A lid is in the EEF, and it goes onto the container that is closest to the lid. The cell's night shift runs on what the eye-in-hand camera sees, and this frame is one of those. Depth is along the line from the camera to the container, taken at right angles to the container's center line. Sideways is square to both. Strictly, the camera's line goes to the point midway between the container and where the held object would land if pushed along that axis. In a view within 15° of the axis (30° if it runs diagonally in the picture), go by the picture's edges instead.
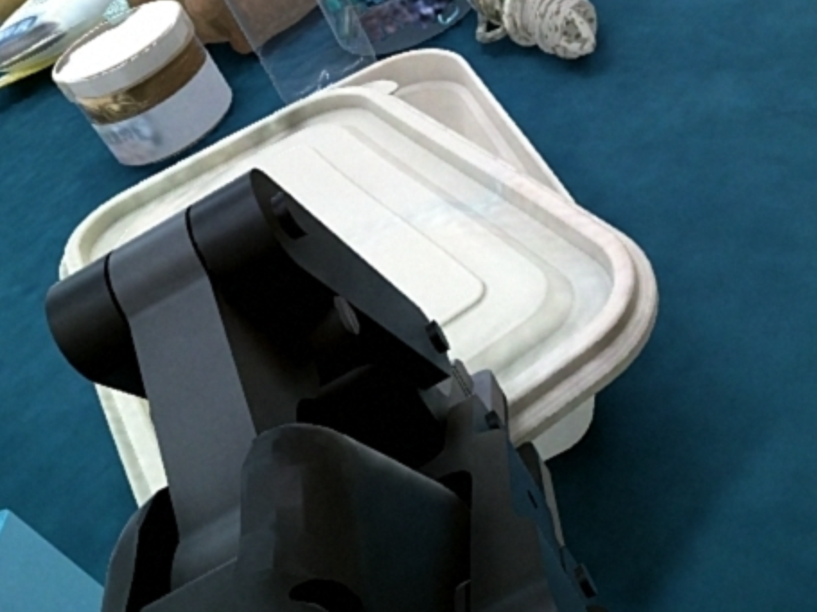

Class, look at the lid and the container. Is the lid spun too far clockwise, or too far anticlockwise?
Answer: anticlockwise
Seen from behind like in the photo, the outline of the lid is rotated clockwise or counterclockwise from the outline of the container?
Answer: counterclockwise
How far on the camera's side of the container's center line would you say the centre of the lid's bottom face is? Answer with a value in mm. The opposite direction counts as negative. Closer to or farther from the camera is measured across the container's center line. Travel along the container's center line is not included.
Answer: 27
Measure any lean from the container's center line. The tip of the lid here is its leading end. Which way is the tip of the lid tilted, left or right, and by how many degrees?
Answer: Left, 6 degrees
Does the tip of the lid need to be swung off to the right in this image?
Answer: Yes.
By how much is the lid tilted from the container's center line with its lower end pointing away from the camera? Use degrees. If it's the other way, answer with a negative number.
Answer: -1
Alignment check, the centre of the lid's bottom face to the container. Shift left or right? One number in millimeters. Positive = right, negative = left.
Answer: 12
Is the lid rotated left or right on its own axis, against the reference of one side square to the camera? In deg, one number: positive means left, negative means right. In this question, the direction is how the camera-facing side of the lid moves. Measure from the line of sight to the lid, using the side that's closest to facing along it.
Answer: -9
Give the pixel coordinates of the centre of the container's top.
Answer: (339, 223)
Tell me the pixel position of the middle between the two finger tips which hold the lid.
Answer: (473, 452)
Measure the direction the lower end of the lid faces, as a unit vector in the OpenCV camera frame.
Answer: [0.27, 0.80, 0.54]
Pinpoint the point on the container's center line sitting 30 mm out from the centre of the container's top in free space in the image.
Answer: (298, 154)
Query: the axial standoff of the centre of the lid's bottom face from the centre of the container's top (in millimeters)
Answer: 10
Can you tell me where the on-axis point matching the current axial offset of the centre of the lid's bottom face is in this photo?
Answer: (327, 202)
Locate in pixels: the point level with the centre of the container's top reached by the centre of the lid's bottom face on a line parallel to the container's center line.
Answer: (332, 287)
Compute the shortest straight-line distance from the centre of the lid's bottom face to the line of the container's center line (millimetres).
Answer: 30
